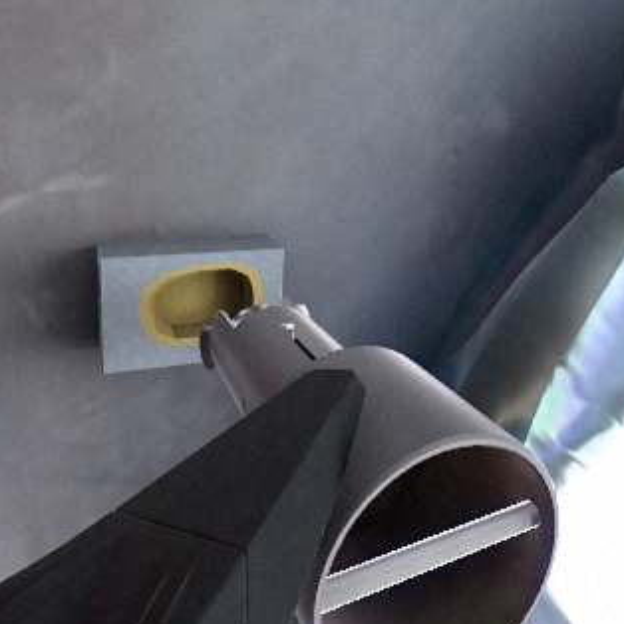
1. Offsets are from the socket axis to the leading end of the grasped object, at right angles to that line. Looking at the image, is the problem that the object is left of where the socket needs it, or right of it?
It's right of it.
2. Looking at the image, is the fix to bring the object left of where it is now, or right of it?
The fix is to bring it left.
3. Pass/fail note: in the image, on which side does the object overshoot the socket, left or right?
Right
